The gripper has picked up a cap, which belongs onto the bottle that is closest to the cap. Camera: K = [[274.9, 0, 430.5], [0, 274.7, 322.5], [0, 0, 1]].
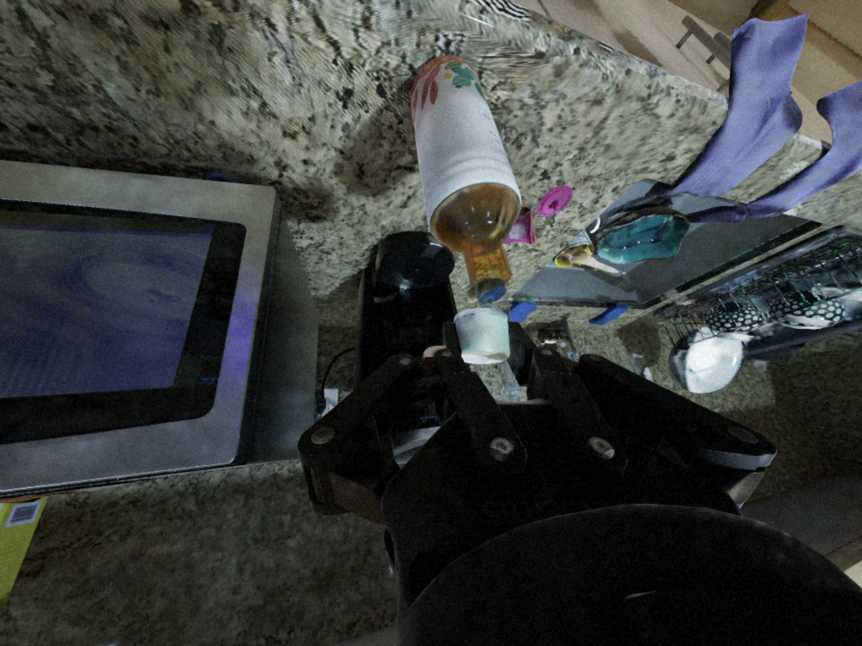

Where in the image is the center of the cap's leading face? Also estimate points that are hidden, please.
[480, 318]

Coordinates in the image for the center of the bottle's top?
[491, 280]

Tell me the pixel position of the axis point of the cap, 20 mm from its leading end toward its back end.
[480, 350]

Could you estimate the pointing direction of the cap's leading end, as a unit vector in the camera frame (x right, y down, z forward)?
[0.05, -0.92, 0.38]

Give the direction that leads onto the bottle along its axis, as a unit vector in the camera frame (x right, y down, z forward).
[-0.12, -0.91, 0.40]

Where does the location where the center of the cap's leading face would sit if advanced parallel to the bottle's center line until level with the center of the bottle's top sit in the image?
[472, 284]

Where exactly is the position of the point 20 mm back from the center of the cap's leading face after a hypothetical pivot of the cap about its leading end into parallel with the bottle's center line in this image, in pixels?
[486, 349]

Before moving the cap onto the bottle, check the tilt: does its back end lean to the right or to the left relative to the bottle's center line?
left

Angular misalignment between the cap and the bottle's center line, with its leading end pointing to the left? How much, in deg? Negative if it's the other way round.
-10
